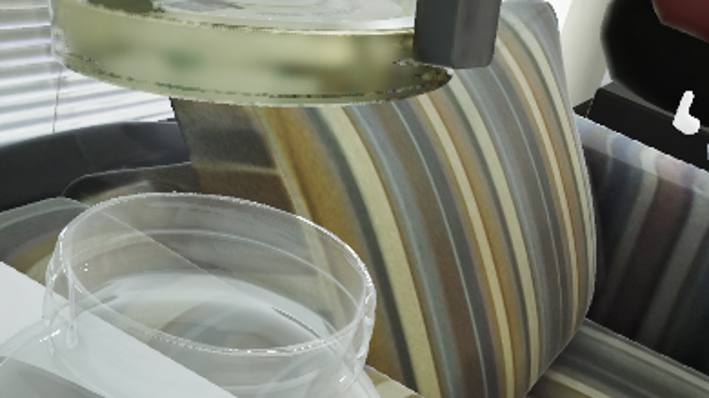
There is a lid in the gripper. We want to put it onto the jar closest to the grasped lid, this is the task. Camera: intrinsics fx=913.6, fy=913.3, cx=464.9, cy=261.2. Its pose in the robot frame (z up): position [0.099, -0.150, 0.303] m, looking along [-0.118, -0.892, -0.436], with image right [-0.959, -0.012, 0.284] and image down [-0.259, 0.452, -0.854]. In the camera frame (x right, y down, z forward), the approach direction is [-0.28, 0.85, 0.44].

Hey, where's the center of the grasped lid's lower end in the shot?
[262, 56]

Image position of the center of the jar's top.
[226, 262]

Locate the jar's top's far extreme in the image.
[238, 195]

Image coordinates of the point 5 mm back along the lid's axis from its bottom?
[262, 27]

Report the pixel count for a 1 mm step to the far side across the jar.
2.6

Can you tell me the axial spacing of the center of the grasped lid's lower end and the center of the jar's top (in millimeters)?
40.6

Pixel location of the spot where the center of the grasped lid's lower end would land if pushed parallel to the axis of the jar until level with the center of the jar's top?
[222, 260]

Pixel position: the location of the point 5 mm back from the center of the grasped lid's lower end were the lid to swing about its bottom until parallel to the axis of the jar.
[267, 28]

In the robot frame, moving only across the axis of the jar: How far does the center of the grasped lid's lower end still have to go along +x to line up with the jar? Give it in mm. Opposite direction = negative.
-0.9

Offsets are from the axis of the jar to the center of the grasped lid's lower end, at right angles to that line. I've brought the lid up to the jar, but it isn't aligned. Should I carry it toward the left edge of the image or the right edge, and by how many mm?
The right edge, 0.8 mm

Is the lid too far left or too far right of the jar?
left

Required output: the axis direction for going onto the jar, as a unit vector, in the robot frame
[0.00, 0.00, -1.00]

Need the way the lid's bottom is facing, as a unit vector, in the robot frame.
[-0.19, 0.06, -0.98]

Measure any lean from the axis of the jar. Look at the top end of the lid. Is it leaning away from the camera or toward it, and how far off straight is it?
Away from the camera, 5 degrees

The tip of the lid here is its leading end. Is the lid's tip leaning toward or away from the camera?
It's leaning toward the camera.

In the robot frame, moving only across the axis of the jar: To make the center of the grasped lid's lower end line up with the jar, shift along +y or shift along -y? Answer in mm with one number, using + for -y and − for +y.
-0.4

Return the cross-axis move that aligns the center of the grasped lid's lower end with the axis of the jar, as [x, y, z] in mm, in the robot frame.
[-0.9, 0.4, 0.0]
